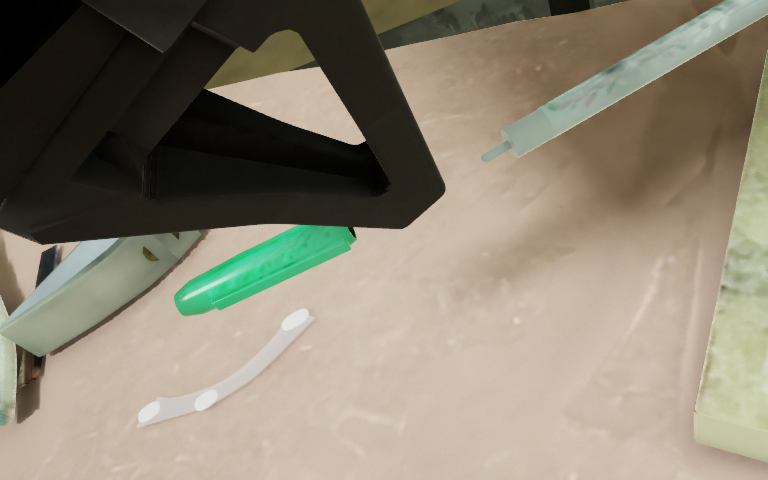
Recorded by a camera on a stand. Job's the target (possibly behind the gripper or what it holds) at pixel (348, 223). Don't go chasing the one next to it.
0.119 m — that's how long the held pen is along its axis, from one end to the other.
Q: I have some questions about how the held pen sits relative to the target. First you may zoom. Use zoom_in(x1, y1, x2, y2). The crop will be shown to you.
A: zoom_in(300, 30, 650, 380)
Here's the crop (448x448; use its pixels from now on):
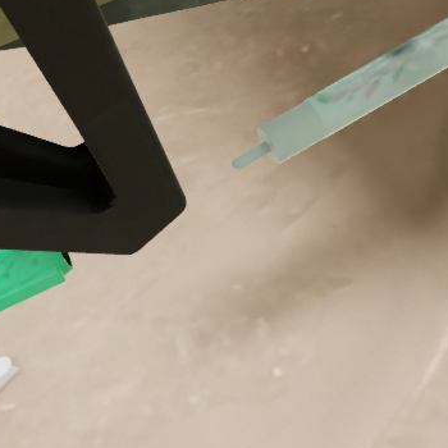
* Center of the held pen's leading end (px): [232, 166]
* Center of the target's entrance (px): [62, 248]
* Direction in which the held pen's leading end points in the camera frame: [-0.87, 0.50, 0.02]
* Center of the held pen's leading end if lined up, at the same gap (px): [230, 166]
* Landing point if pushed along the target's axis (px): [60, 250]
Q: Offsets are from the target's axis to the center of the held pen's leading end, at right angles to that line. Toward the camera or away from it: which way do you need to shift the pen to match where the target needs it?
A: Away
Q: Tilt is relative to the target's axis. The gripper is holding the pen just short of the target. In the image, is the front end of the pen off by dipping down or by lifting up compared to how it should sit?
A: down
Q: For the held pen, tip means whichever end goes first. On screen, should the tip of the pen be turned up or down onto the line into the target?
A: up
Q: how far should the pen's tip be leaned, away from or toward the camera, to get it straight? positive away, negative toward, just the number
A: +5°
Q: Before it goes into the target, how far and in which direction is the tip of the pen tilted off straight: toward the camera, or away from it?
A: 5° toward the camera
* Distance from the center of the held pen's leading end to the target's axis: 2.6 mm
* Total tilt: 7 degrees
